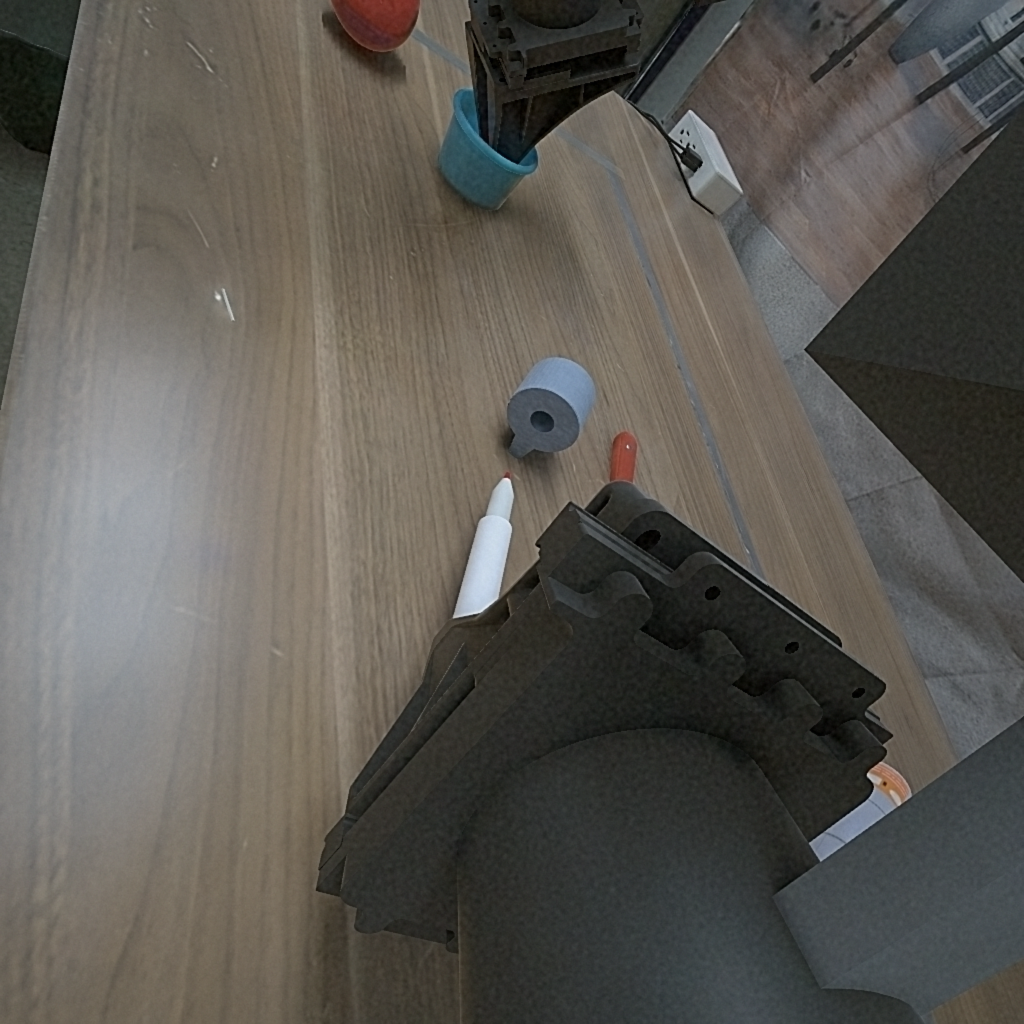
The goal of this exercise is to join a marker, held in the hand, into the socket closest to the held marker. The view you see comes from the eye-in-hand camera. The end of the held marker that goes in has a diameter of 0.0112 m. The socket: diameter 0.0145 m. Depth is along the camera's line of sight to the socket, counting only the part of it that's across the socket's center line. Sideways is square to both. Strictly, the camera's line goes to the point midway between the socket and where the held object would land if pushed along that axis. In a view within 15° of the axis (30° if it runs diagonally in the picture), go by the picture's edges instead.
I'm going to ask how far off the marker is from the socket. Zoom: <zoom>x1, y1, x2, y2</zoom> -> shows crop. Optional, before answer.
<zoom>440, 390, 600, 550</zoom>
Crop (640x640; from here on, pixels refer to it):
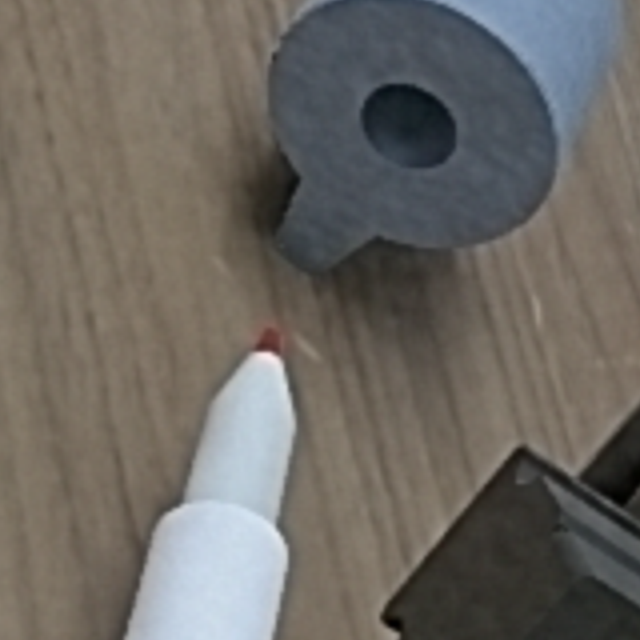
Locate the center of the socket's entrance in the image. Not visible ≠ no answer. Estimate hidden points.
(408, 126)
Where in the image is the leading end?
(272, 330)
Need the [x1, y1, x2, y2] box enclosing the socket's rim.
[360, 83, 457, 169]
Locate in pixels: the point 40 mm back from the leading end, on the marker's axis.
(218, 557)
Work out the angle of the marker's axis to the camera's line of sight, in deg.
42.3°
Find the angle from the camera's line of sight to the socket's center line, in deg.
40.5°
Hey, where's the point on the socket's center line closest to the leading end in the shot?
(294, 320)
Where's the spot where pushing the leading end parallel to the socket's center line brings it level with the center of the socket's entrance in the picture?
(388, 137)
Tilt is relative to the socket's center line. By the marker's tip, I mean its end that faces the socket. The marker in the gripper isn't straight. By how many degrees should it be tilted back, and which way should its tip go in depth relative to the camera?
6.5°, tip toward the camera
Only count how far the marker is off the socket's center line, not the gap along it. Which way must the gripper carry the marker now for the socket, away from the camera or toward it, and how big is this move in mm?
Toward the camera, 3.6 mm.
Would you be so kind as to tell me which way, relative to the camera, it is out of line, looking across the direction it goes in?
Away from the camera
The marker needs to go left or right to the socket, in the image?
Right
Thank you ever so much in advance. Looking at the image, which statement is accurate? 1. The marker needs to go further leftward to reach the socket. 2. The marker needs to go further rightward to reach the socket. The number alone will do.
2
